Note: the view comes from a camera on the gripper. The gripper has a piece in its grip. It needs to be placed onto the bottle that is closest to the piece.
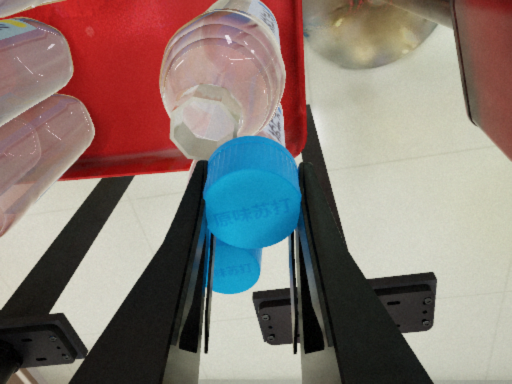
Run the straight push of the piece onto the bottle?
Not yet. Tilt the piece's back end 4 degrees left, pivoting on its leading end. Move the piece 19.6 mm left and 5.7 mm closer to the camera. Then slide it straight on.
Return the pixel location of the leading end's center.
[251, 177]
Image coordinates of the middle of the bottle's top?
[203, 131]
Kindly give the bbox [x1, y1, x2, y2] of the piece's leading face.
[204, 135, 298, 214]
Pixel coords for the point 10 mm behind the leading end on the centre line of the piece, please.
[251, 194]
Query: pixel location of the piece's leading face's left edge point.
[205, 168]
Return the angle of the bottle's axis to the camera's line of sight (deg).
25
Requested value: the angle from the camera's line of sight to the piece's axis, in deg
32
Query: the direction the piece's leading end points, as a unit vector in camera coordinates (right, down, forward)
[-0.02, -0.57, 0.82]
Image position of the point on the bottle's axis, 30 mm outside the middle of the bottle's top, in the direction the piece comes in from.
[187, 172]
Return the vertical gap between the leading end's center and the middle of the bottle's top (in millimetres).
14.9
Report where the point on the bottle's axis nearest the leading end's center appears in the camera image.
[196, 149]
